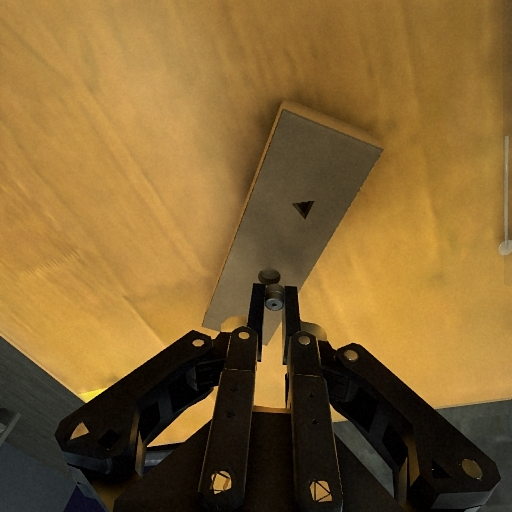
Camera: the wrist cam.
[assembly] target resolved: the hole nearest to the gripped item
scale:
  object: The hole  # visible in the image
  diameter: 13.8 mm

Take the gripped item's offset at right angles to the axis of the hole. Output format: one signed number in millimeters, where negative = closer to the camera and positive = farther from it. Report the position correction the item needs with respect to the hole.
6.4
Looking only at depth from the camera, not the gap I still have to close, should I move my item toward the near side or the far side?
Toward the far side.
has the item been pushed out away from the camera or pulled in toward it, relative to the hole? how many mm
pulled in toward the camera, 6.4 mm
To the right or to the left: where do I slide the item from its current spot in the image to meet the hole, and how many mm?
To the left, 3.9 mm
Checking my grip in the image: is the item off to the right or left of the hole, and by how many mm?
Right, 3.9 mm
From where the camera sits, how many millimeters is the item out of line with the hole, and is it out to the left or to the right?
3.9 mm, to the right
